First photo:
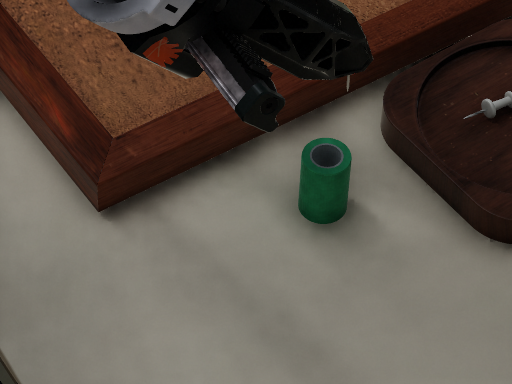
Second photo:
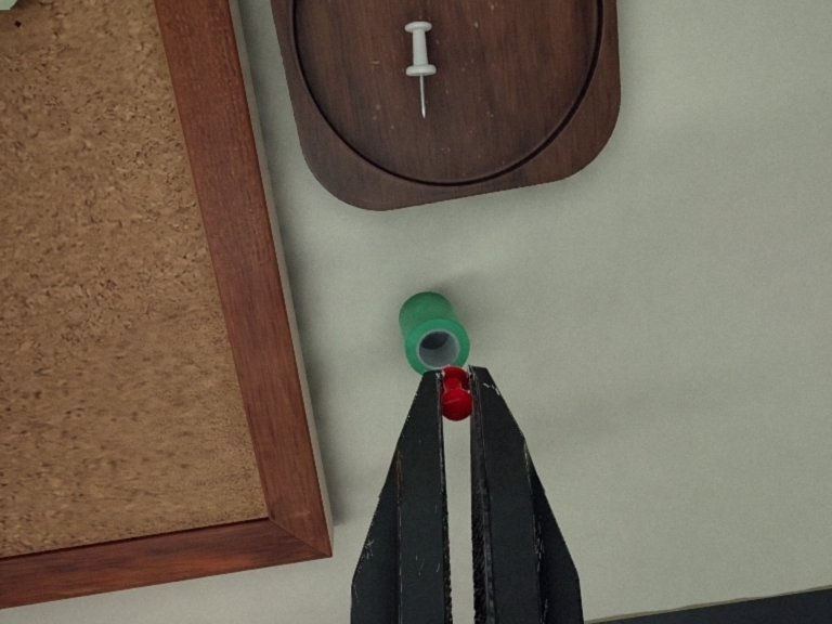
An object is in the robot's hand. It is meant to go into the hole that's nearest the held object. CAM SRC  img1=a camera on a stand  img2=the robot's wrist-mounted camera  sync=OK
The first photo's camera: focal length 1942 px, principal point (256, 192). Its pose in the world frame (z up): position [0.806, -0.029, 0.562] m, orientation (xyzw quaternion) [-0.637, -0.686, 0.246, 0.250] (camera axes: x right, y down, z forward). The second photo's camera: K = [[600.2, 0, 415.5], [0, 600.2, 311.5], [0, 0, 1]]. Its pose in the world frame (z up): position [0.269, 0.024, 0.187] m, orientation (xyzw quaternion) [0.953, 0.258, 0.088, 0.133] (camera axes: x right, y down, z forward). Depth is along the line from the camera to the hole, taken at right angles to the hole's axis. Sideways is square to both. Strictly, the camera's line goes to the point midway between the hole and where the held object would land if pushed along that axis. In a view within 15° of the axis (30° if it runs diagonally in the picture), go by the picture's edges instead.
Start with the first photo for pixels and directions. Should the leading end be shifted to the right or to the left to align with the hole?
left

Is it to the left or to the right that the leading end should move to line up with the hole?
left

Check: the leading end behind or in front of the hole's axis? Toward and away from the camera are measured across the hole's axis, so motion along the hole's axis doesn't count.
behind

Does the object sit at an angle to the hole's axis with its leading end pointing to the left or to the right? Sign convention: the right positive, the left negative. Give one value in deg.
+1
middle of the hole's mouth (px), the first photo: (326, 155)
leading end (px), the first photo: (347, 91)
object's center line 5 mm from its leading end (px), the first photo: (348, 81)
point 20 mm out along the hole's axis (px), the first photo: (329, 118)
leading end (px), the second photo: (447, 363)
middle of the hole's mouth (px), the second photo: (438, 349)
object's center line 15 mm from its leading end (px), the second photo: (453, 389)
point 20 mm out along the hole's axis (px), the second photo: (448, 377)
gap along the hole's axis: 29.2 mm
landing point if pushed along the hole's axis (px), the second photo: (432, 324)
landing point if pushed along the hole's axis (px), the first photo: (342, 146)

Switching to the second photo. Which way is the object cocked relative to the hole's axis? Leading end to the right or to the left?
right
